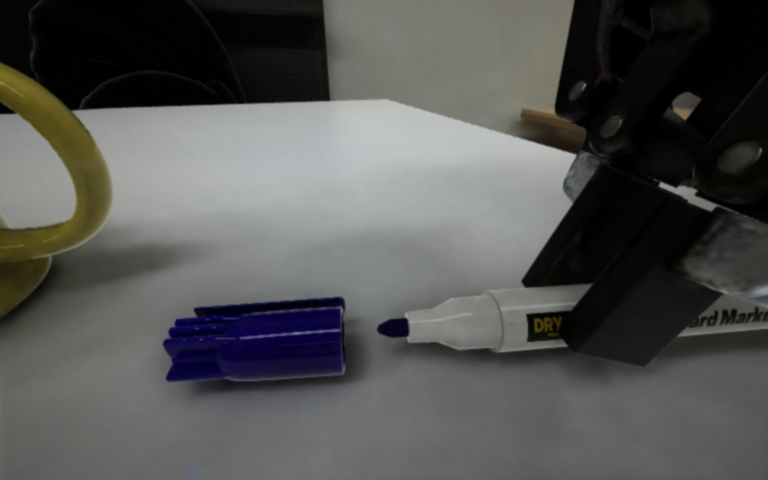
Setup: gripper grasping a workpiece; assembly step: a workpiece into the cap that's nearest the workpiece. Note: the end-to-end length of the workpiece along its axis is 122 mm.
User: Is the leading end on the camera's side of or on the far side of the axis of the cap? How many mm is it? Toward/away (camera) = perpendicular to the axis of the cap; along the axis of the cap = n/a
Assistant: Can't tell exactly from this view: probably between 9 mm to the camera's side and 11 mm to the far side. A closer look or another angle would help.
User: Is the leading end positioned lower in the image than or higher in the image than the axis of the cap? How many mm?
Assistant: 2 mm higher
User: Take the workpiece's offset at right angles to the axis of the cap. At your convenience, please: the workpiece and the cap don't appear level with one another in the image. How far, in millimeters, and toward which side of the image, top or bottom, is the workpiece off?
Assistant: Toward the top, 2 mm
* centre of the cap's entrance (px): [343, 339]
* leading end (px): [376, 329]
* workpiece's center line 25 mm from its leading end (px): [476, 321]
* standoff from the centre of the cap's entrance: 8 mm
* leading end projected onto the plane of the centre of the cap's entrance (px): [342, 331]
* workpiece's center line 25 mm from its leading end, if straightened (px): [476, 322]
